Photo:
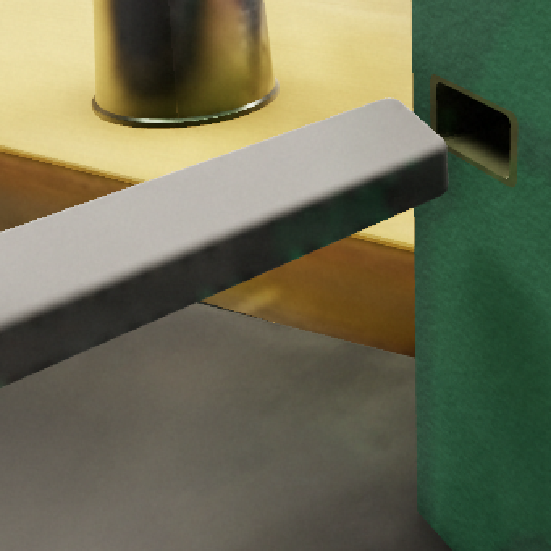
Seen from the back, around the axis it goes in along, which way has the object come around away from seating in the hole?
Clockwise

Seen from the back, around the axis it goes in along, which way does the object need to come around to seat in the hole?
Counterclockwise

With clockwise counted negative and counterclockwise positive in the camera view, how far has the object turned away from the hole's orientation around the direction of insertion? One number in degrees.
-6°

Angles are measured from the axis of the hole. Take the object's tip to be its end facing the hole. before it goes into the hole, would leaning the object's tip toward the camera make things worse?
yes

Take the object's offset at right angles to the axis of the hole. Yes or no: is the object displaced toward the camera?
No

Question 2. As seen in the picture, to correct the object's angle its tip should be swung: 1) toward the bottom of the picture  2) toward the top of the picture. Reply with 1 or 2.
1
